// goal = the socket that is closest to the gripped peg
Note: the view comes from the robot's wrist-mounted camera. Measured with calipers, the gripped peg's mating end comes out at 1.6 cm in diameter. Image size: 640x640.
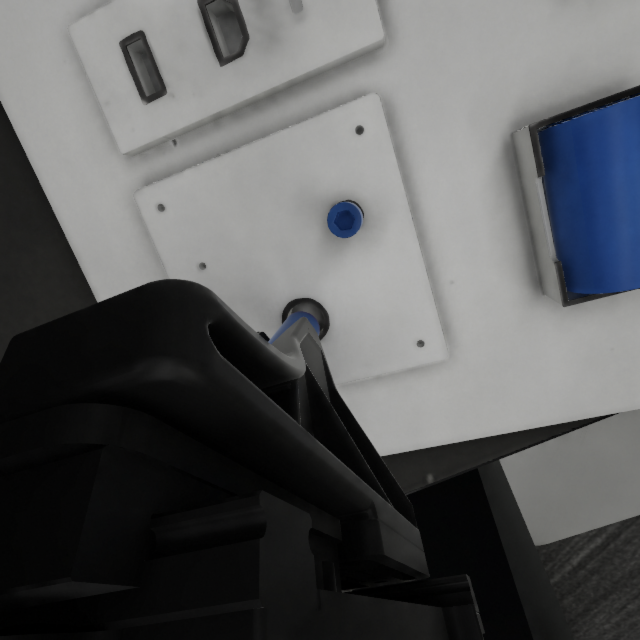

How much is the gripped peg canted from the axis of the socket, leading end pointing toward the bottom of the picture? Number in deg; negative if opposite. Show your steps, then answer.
Leading end at (302, 328)
10 mm back along its center line: (297, 335)
If it were straight, that would be at (297, 336)
The difference has a component of 0.4 px toward the top of the picture
At about 2.26 px/mm, that's 0.4 / 2.26 = 0.2 mm
Its back end leans asin(0.2 / 10) = 1° that way, so its leading end points toward the bottom of the picture
So: +1

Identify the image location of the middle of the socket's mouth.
(305, 321)

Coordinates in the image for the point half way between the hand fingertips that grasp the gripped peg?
(284, 332)

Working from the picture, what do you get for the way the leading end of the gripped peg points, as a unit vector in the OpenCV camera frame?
[0.15, -0.28, 0.95]

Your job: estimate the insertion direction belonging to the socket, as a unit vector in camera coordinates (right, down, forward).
[0.16, -0.30, 0.94]

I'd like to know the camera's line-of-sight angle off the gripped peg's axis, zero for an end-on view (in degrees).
21

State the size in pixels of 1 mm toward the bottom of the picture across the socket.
2.1

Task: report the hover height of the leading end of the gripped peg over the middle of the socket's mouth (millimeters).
4.2

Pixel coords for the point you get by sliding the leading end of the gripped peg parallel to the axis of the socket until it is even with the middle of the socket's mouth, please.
(304, 325)

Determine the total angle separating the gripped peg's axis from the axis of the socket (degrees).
1
